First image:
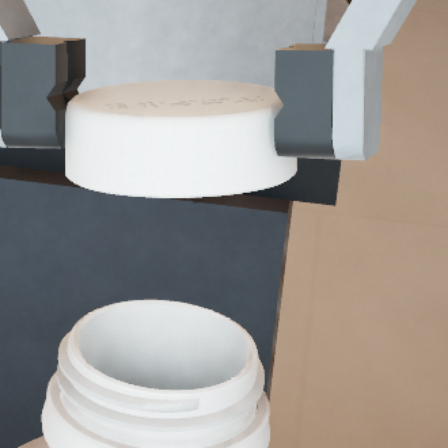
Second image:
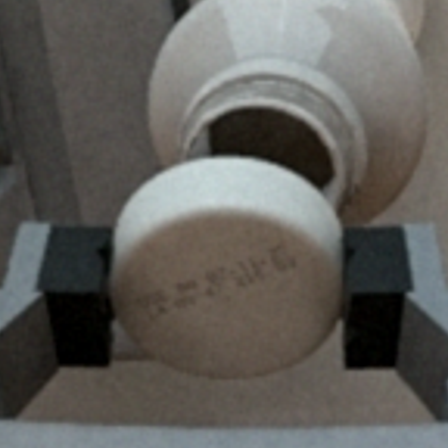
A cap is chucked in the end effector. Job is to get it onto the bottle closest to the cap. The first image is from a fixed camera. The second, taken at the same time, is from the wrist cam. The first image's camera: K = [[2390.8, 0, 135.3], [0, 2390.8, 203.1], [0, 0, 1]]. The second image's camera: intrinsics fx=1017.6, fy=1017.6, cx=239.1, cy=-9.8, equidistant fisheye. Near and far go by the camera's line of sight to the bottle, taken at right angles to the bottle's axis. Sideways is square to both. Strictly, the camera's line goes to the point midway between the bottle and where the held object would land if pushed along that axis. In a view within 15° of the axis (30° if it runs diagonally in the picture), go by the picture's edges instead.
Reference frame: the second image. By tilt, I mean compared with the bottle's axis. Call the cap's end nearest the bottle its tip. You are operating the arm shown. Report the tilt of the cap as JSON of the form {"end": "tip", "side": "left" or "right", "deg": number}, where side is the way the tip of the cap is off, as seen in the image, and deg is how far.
{"end": "tip", "side": "left", "deg": 12}

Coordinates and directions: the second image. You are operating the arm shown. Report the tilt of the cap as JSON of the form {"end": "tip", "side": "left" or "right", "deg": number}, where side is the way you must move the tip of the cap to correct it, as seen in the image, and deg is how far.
{"end": "tip", "side": "right", "deg": 12}

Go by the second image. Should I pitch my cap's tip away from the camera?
Yes.
